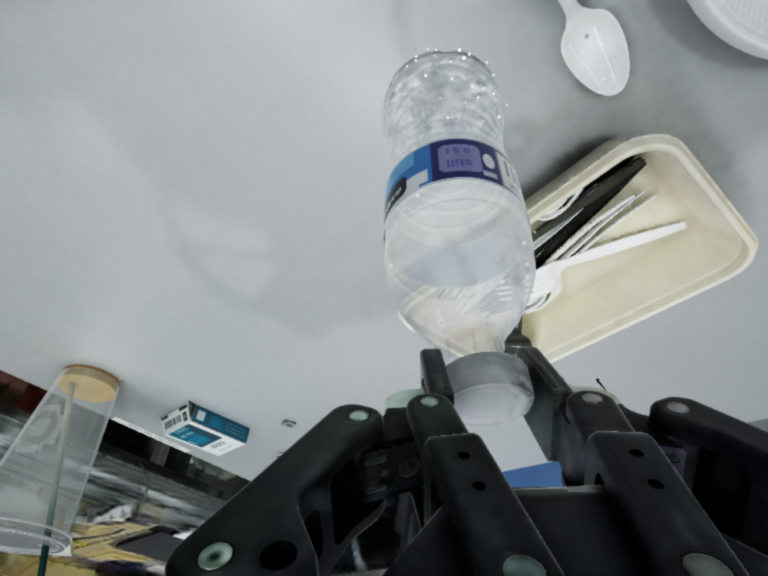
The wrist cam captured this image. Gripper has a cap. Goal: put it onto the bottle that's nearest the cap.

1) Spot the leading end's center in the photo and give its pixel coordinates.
(482, 374)
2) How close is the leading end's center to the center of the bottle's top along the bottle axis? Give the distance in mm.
2 mm
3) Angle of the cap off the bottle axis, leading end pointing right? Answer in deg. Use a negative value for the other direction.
-2.0
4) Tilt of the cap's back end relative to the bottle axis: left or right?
right
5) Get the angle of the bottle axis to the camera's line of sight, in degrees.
58.3°
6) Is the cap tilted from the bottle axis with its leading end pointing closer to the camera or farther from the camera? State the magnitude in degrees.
closer, 1.2°
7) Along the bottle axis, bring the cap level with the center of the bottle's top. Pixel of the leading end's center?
(482, 370)
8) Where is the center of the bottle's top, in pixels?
(471, 371)
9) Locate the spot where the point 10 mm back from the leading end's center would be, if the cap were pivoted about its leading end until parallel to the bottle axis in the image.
(486, 401)
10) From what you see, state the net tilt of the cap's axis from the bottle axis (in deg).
2.3°
